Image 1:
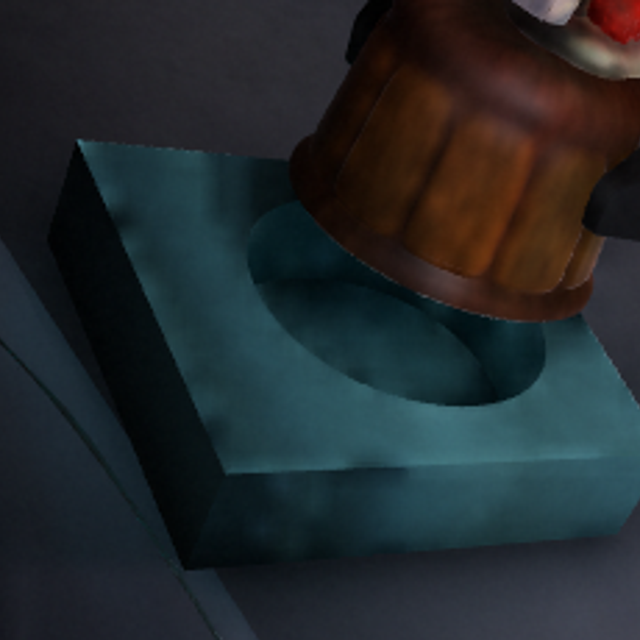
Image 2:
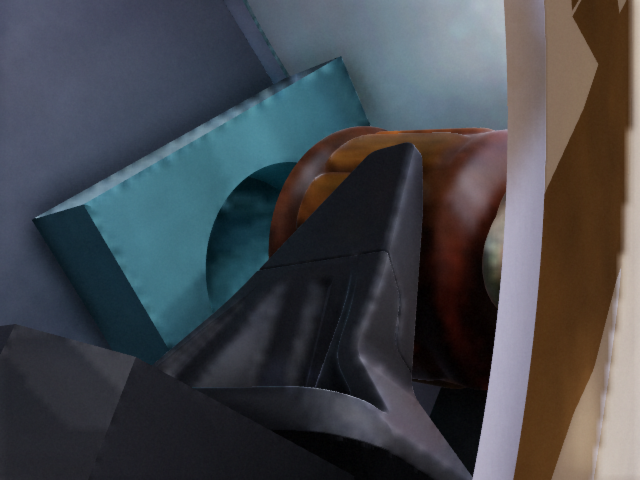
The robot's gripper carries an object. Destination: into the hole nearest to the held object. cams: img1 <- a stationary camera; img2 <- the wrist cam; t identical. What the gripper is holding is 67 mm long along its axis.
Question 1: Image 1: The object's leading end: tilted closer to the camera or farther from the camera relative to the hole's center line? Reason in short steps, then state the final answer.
If it were straight, the object would be seen about 57° from end-on
It's seen about 66° from end-on
Its rear end leans 66 - 57 = 9° farther from the camera, so its leading end points closer to the camera
Answer: closer
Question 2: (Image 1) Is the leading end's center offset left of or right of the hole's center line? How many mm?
1.5 mm right
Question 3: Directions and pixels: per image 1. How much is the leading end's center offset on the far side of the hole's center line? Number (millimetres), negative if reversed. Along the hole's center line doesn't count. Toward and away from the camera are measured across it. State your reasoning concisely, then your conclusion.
Image 1: leading end at [441, 233], hole at [402, 298]
Image 2: leading end at [359, 250], hole at [303, 275]
Let g be the gap along the axis, d the offset away from image 1's camera, and s the offset to the right in image 1
s ≈ 1.5 mm
In image 1 it looks 15.2 mm out along the axis: 0.82 g + 0.58 d = 15.2
In image 2 it looks -5.1 mm across the axis (down is positive): 0.98 d - 0.17 s = -5.1
Solving: g = 22.0 mm, d = -4.9 mm
Answer: -4.9
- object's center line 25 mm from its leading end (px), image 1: [490, 127]
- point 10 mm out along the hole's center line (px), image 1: [419, 262]
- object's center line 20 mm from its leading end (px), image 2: [423, 254]
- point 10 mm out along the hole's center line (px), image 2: [328, 273]
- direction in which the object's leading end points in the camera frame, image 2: [-0.71, -0.04, 0.70]
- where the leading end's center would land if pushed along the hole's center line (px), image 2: [299, 257]
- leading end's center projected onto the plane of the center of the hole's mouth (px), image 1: [402, 313]
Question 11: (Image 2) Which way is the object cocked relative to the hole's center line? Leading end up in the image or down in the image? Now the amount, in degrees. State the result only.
8 deg up
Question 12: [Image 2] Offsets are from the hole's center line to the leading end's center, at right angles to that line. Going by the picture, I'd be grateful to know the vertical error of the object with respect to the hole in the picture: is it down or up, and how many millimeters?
Up, 5.1 mm
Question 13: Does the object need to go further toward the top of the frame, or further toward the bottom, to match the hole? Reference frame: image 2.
Further toward the bottom
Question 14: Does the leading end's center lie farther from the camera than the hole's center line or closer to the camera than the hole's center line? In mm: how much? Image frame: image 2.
0.5 mm closer
